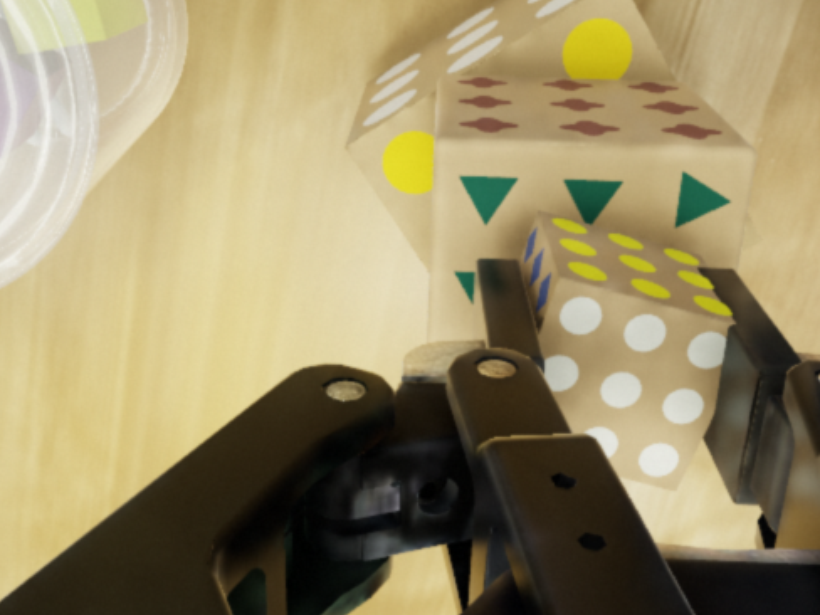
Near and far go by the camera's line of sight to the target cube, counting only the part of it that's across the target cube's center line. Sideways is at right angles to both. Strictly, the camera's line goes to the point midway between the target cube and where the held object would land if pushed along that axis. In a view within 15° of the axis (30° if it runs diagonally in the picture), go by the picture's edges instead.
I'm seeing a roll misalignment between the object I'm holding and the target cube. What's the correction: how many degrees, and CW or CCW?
14.4° CCW
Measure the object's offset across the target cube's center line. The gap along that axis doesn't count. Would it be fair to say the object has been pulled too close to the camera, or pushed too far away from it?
pushed
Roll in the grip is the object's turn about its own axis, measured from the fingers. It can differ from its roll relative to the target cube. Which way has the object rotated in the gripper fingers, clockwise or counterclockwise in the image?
Clockwise
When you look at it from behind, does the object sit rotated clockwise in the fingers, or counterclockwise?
clockwise
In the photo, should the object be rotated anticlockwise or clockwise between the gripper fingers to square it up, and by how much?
It should be rotated 14.4° anticlockwise between the fingers.
